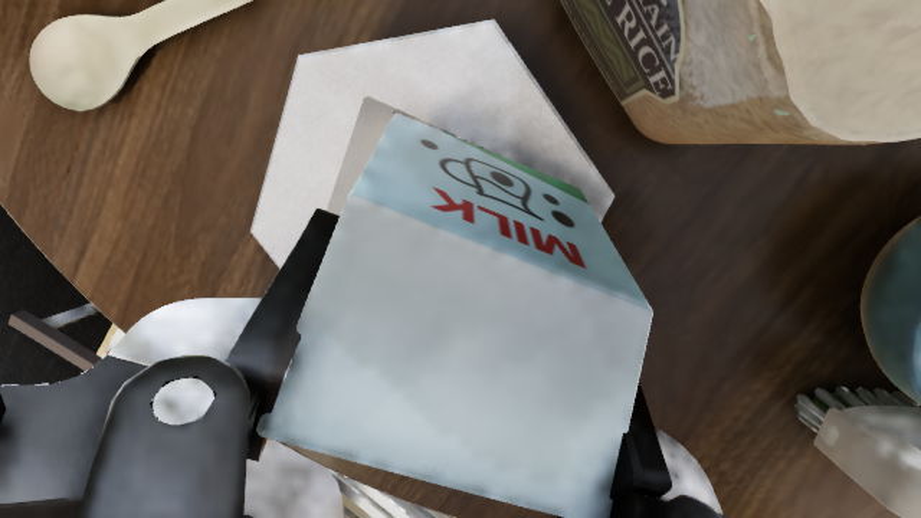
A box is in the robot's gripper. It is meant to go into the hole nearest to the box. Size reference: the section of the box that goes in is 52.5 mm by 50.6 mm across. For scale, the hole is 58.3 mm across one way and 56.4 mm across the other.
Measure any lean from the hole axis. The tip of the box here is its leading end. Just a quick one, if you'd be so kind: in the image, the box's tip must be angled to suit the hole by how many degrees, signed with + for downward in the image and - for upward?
+16°

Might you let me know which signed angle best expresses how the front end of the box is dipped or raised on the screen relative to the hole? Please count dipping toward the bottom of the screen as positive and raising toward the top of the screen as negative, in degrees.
-16°

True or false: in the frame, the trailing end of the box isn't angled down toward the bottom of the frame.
False

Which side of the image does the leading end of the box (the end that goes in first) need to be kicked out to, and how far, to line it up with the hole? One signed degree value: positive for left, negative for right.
-9°

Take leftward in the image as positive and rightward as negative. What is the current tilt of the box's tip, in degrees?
9°

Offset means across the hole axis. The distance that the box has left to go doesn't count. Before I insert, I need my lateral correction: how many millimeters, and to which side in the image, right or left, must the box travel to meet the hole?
16.0 mm, left

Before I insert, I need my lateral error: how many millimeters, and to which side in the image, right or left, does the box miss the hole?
16.0 mm, right

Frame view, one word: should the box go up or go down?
up
